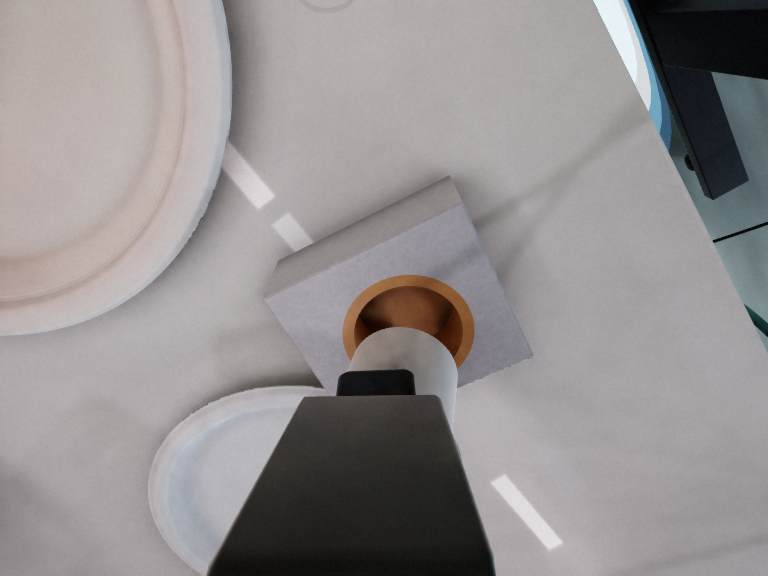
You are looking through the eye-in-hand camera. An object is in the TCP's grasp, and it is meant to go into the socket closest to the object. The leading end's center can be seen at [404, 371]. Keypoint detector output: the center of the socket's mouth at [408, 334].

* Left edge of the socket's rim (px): [354, 339]
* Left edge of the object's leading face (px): [352, 370]
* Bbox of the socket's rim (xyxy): [354, 286, 462, 379]
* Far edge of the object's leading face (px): [408, 414]
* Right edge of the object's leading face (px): [457, 373]
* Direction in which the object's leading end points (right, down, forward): [0.18, -0.43, 0.88]
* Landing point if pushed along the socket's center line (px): [402, 343]
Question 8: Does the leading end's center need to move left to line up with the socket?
No
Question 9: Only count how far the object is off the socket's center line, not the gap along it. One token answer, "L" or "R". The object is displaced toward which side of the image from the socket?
L
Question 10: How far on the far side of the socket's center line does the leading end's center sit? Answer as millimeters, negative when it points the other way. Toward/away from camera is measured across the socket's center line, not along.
3
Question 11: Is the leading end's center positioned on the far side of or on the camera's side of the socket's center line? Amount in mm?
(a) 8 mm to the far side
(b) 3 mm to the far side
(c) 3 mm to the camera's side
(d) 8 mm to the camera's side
b
